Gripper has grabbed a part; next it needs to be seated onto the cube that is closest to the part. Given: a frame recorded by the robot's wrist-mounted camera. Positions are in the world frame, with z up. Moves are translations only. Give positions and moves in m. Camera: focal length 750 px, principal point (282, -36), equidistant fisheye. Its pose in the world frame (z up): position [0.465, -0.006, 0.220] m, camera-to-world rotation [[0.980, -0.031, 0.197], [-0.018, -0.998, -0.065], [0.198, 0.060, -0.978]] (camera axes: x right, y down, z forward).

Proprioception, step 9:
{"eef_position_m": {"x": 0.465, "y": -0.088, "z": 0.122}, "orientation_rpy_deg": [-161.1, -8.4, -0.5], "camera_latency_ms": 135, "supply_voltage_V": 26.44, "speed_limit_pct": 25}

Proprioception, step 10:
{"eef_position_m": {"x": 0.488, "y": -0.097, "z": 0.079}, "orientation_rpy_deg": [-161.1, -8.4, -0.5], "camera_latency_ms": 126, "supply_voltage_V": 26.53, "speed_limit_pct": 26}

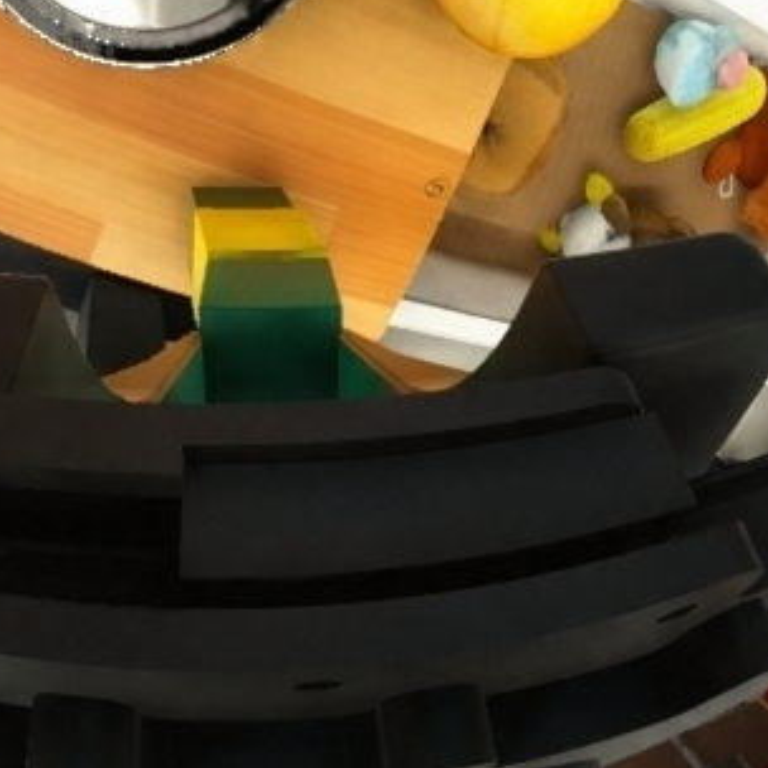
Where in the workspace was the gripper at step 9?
{"x": 0.465, "y": -0.088, "z": 0.122}
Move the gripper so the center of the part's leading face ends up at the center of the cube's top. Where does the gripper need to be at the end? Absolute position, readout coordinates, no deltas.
{"x": 0.488, "y": -0.097, "z": 0.075}
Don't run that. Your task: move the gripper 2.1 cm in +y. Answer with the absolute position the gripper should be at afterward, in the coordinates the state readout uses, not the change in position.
{"x": 0.488, "y": -0.076, "z": 0.079}
